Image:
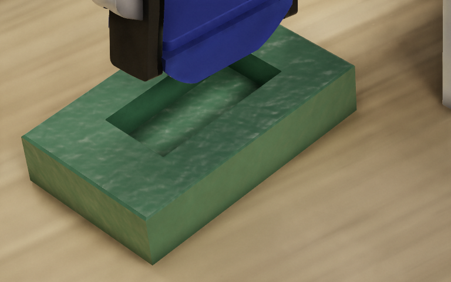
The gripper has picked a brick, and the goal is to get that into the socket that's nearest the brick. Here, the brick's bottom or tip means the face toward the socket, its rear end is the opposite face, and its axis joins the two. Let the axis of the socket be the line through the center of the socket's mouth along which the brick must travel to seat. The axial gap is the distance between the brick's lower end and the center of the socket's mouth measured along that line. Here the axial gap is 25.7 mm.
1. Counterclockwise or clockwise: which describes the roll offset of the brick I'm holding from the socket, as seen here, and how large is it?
Clockwise, 3°.
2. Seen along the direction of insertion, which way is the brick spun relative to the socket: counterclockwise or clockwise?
It's spun clockwise.
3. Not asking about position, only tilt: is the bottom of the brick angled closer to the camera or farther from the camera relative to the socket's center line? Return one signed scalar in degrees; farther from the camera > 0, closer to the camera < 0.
2
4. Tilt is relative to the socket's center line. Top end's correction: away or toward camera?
away
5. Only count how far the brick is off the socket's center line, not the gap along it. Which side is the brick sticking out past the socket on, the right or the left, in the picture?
right
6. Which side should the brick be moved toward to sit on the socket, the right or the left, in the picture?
left
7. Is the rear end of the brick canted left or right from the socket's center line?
Right
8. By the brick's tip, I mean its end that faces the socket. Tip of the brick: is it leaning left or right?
Left.
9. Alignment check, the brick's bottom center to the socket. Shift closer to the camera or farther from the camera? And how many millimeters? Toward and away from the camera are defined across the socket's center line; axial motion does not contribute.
0.6 mm farther
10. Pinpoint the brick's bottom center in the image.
(199, 44)
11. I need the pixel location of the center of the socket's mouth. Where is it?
(194, 95)
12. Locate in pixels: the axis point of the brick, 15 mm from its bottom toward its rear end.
(201, 13)
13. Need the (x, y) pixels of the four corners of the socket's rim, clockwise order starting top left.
(104, 119), (222, 37), (281, 71), (163, 157)
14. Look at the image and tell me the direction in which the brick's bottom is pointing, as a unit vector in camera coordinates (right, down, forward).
[-0.07, 0.73, 0.68]
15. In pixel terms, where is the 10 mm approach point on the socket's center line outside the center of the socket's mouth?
(191, 75)
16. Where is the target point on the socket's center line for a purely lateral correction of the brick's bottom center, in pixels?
(187, 44)
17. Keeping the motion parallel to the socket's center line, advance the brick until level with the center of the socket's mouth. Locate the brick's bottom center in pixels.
(205, 95)
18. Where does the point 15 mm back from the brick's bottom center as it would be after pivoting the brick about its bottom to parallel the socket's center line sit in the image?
(195, 12)
